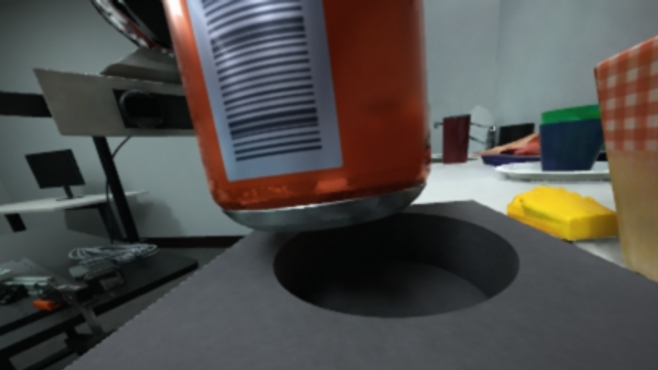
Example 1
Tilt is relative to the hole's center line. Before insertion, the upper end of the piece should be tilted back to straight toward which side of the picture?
Right
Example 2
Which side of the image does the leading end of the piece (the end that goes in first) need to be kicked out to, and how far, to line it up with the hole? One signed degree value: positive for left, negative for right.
1.8°
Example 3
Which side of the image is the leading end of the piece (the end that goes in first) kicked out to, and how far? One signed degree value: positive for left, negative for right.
-1.8°
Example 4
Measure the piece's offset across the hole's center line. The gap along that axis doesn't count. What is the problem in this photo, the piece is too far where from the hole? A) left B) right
A
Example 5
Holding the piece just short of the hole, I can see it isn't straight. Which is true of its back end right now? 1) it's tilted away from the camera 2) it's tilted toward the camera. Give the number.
1
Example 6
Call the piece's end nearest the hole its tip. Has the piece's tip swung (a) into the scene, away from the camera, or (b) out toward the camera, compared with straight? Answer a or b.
b
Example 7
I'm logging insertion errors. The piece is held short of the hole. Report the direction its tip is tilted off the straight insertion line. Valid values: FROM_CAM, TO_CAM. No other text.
TO_CAM
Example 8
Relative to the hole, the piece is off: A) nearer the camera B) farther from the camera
B
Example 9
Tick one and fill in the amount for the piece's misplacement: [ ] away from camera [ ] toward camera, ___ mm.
Away from camera, 8 mm
